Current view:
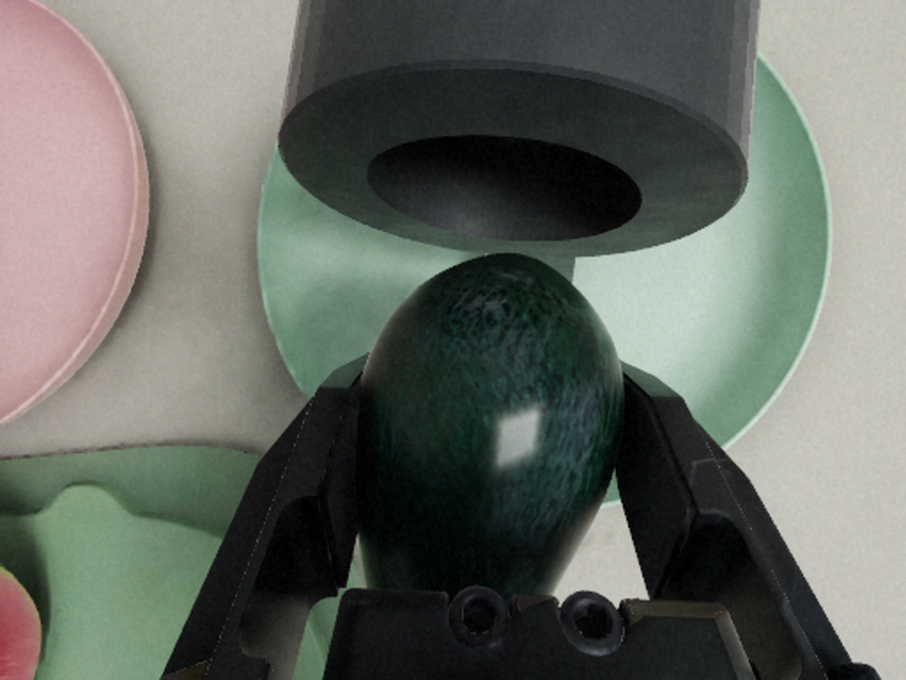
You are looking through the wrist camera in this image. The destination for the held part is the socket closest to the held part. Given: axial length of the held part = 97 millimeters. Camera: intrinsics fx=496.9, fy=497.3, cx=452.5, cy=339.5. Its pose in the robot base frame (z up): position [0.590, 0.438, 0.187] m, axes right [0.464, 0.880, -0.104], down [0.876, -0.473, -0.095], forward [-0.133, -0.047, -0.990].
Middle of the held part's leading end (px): (521, 256)
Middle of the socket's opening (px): (500, 201)
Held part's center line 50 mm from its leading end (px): (473, 473)
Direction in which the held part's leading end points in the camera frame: [0.22, -0.97, 0.08]
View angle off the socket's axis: 69°
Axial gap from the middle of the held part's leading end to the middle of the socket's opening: 10.1 mm

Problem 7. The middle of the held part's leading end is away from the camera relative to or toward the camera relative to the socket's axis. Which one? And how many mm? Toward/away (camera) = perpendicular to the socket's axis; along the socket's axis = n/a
Away, 6.4 mm

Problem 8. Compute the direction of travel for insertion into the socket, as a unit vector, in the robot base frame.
[-0.82, 0.57, 0.00]

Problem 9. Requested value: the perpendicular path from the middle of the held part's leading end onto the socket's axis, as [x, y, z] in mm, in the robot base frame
[-3.2, -4.7, 6.6]

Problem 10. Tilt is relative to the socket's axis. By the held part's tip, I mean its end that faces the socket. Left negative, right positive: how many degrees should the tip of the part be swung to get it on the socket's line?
-6°

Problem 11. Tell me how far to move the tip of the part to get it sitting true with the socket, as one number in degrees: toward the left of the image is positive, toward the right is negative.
6°
